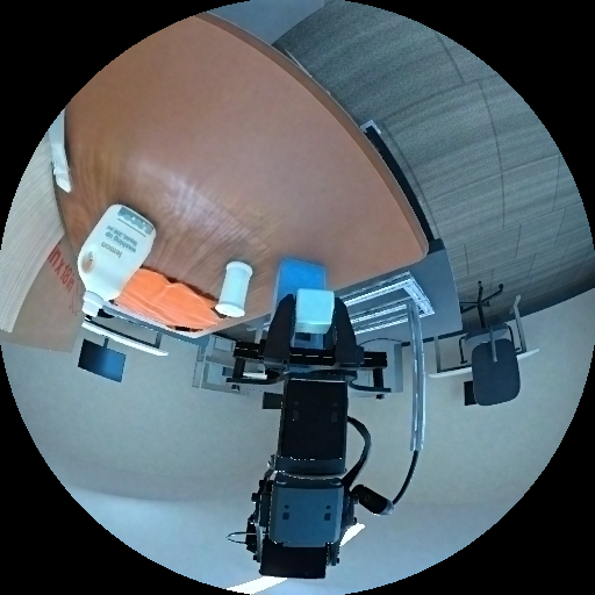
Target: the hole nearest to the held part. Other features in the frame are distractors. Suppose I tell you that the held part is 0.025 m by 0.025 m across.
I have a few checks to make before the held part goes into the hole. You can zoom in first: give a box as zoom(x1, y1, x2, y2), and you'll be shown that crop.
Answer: zoom(250, 250, 370, 370)
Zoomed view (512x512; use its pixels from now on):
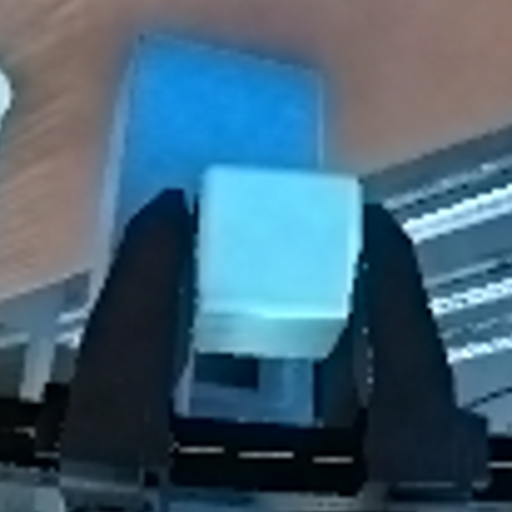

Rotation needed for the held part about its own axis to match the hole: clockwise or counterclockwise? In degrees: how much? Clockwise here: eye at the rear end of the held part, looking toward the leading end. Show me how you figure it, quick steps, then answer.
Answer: Across its leading end, its midline runs from [197, 284] to [335, 294]
Matched to the hole, that would run from [197, 283] to [335, 295]
So it's rolled about 1° counterclockwise
Answer: Clockwise, 1°

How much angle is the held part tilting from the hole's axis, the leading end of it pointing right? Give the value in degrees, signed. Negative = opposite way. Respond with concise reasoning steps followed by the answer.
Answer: Leading end at [266, 290]
20 mm back along its center line: [277, 249]
If it were straight, that would be at [307, 249]
The difference has a component of 28.8 px left
At about 6.01 px/mm, that's 28.8 / 6.01 = 4.8 mm
Its rear end leans asin(4.8 / 20) = 14° that way, so its leading end points right
Answer: 14

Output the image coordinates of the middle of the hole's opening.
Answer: [215, 312]

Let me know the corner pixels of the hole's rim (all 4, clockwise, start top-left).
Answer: [150, 231], [288, 256], [281, 394], [134, 372]

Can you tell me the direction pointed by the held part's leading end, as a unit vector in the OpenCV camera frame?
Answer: [-0.02, 0.41, 0.91]

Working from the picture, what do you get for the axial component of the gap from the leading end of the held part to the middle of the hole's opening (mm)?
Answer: 16.5 mm

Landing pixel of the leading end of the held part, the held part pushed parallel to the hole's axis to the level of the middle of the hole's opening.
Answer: [239, 317]

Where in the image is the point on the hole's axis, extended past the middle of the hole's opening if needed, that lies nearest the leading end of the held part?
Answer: [240, 284]
